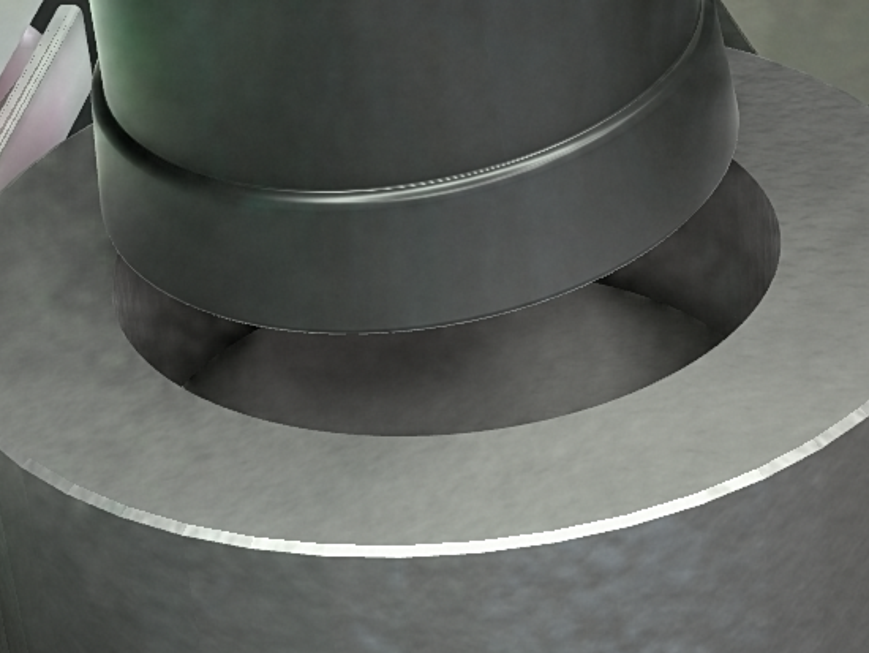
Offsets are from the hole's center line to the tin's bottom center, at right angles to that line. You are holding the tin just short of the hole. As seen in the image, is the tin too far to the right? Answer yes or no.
No

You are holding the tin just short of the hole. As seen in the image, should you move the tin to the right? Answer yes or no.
Yes

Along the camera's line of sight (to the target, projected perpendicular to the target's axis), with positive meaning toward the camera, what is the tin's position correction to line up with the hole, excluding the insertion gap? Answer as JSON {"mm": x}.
{"mm": 7}

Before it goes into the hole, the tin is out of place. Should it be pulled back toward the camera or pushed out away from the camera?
Pulled back

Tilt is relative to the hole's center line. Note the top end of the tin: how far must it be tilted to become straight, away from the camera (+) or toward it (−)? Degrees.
2.1°

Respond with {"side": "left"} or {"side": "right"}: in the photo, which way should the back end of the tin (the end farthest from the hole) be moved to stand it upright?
{"side": "right"}

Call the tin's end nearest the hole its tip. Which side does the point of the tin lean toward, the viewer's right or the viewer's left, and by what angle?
The viewer's right, 3.3°

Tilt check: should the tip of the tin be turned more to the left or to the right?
left
